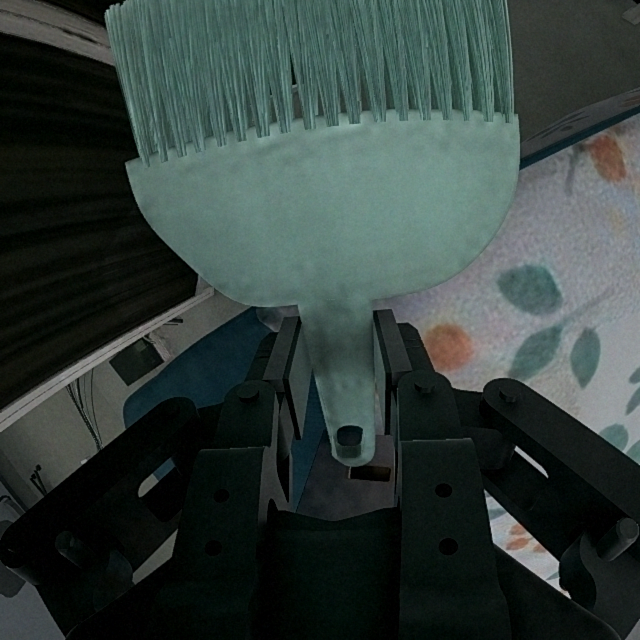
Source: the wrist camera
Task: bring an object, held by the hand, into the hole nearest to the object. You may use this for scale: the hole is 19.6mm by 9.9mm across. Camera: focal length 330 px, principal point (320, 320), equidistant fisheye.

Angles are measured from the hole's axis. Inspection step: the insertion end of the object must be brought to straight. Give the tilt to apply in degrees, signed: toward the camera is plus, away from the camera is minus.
9°
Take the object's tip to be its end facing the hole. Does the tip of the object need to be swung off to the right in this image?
No.
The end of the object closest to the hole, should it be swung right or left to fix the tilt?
It should be swung left.
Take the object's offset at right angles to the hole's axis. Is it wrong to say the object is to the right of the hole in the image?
Yes
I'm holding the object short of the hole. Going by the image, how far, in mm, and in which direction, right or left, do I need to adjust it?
7.1 mm, right
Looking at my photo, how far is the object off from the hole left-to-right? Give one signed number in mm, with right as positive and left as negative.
-7.1 mm
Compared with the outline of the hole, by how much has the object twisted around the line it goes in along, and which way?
Anticlockwise, 7°.
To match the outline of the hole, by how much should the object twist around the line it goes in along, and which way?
Clockwise, 7°.
